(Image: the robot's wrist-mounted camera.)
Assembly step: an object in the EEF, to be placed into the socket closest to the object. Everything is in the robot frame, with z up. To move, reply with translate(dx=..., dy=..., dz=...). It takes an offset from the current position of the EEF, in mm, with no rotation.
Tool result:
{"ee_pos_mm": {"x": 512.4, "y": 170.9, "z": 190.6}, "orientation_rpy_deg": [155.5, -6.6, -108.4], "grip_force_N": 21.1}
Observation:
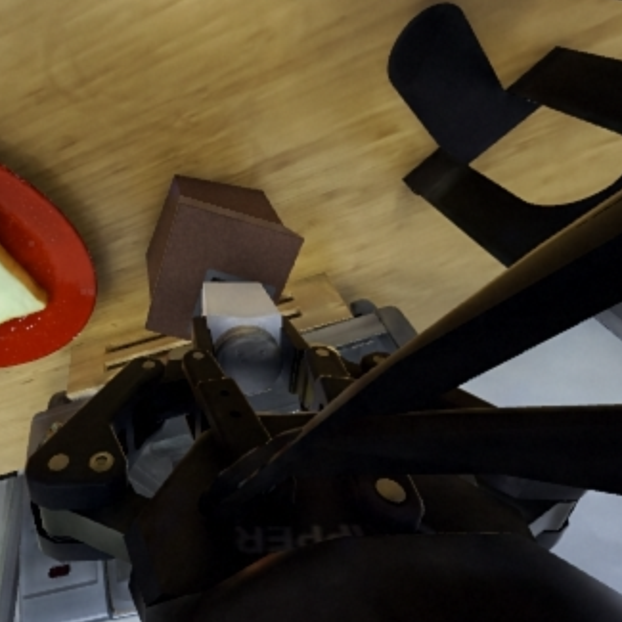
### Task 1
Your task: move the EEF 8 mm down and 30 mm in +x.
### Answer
translate(dx=30.0, dy=0.0, dz=-8.0)
